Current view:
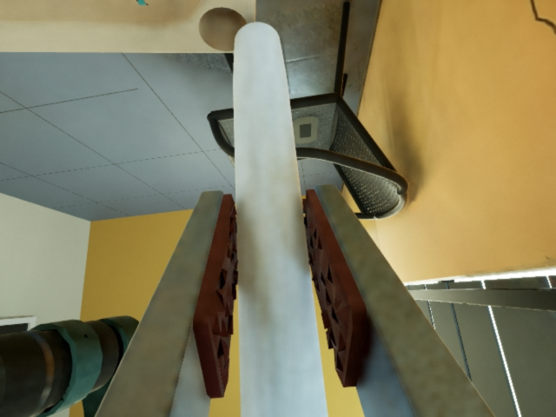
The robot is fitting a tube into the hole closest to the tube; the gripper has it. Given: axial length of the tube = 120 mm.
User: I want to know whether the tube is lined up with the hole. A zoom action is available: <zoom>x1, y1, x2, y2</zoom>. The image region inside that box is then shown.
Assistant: <zoom>160, 0, 450, 290</zoom>
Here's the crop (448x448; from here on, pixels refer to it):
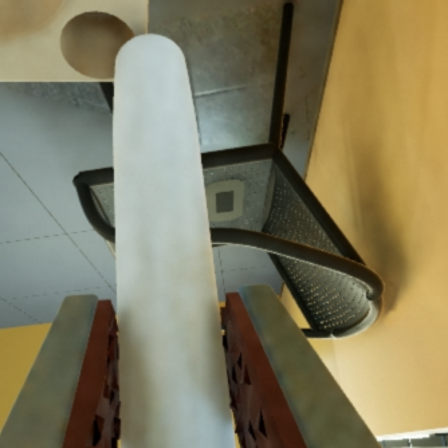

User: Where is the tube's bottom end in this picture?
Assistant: [150, 65]

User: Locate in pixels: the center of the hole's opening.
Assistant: [99, 47]

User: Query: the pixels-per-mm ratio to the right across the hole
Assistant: 4.7

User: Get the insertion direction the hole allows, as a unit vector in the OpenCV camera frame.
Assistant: [-0.08, -0.95, 0.29]

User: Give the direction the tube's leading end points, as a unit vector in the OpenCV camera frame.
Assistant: [-0.08, -0.93, 0.35]

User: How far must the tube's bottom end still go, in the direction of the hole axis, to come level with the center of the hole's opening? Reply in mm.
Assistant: 4 mm

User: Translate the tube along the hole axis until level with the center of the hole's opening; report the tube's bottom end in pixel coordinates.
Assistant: [149, 52]

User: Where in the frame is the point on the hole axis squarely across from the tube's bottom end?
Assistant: [99, 60]

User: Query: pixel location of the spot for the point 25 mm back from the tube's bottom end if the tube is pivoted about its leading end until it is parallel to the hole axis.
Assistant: [157, 164]

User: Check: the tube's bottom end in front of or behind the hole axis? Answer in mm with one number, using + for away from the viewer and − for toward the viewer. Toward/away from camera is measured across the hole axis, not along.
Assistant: 1

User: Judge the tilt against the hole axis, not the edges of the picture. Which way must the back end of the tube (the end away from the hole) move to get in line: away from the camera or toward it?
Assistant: Away from the camera

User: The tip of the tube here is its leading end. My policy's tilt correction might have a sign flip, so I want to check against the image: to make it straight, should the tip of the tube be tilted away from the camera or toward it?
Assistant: The tip should be tilted toward the camera.
